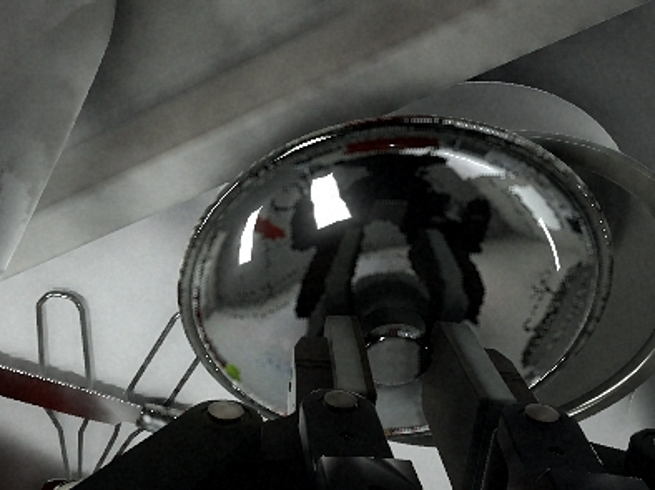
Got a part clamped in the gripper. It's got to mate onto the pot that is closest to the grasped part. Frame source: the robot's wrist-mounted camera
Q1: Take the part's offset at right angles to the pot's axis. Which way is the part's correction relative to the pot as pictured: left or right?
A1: Right

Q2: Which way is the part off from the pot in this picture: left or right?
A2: left

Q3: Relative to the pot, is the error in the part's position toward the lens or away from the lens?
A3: Toward the lens
